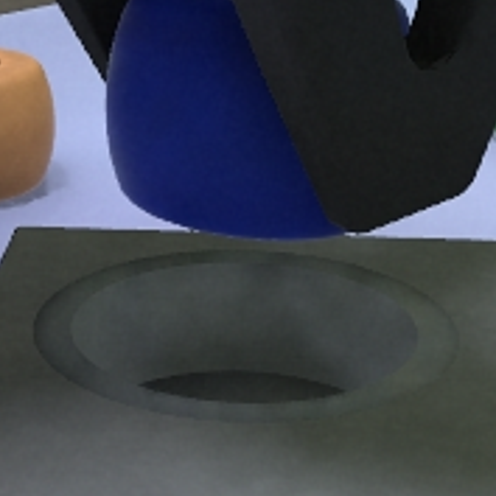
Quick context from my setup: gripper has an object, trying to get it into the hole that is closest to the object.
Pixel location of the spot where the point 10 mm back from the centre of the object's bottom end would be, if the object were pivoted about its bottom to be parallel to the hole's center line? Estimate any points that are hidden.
(249, 105)
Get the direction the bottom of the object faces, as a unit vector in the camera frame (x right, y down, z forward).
[-0.06, 0.96, 0.28]
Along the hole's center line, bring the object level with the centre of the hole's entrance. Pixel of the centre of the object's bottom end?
(245, 326)
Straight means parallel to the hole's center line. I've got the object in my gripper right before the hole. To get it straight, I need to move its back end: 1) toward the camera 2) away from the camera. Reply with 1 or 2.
1
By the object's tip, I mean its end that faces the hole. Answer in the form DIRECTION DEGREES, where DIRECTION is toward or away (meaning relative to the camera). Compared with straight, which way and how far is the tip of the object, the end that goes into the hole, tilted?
toward 3
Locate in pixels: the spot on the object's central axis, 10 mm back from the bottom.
(258, 103)
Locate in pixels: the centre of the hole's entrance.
(242, 326)
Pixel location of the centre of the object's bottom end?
(247, 206)
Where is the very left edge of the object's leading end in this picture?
(117, 193)
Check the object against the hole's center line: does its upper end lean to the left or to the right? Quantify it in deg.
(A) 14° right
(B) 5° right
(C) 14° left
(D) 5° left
B
